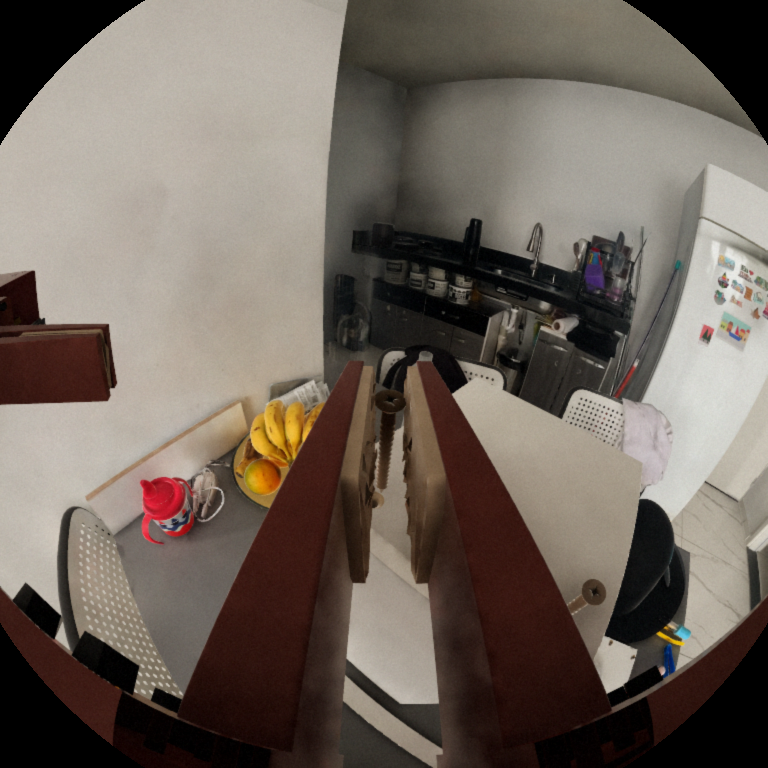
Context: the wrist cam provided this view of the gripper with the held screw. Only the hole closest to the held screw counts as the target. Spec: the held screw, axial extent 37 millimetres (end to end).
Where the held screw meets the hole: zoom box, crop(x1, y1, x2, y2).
crop(320, 420, 460, 560)
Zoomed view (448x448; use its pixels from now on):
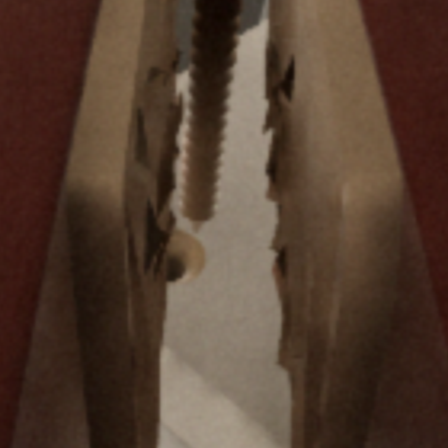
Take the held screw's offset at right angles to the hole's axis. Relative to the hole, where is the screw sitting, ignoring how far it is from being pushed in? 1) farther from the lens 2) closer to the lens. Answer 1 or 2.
2
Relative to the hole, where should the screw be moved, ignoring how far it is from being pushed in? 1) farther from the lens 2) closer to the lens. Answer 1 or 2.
1
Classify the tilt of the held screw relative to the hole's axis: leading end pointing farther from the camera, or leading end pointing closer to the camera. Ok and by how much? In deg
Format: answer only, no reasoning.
5.1° farther
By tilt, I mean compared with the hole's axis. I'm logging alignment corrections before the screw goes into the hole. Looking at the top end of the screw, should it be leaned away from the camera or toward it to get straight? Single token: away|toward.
away
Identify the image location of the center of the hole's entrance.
(169, 256)
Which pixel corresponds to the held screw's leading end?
(195, 235)
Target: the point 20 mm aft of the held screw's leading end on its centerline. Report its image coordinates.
(209, 96)
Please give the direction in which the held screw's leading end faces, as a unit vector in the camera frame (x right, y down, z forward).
[-0.06, 0.80, 0.60]
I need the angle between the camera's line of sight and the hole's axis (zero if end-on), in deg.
37.1
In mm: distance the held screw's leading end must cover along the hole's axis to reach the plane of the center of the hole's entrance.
9.9 mm
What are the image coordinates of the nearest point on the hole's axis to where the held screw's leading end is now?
(175, 195)
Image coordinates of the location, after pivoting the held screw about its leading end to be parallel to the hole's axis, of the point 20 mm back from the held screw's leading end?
(213, 80)
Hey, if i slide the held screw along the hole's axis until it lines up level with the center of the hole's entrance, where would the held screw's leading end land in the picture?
(187, 294)
